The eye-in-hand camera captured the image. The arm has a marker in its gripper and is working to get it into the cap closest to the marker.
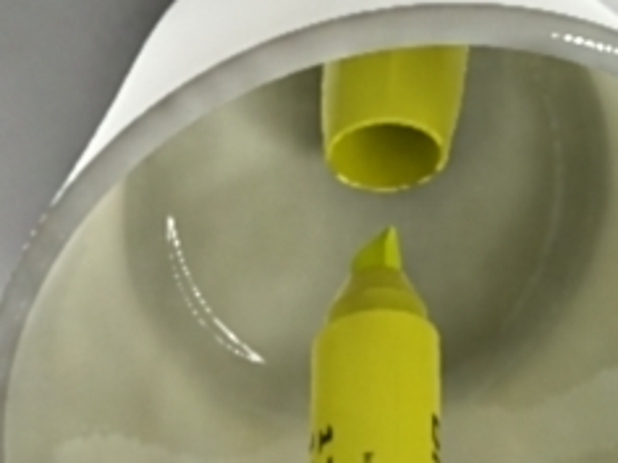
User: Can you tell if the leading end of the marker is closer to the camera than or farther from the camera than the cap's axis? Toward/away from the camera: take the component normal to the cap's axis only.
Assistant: closer
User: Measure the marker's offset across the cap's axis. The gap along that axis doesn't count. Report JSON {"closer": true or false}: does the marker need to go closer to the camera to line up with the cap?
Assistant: {"closer": false}
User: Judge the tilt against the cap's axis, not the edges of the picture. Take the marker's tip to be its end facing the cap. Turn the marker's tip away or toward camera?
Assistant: toward
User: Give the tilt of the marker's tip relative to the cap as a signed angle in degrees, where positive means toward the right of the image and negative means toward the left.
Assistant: -4°
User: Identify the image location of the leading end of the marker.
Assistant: (379, 232)
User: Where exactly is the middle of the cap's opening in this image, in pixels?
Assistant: (385, 156)
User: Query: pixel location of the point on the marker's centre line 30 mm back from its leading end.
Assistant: (378, 444)
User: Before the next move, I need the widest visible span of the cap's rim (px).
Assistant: 111 px
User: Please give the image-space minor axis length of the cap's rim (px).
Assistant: 65 px
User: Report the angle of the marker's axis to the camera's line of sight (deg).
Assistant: 55°
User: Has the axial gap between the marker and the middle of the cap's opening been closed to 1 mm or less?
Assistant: no
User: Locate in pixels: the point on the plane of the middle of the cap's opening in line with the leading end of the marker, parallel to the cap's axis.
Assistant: (388, 147)
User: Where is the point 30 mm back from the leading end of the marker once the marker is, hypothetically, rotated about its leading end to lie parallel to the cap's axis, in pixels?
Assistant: (358, 452)
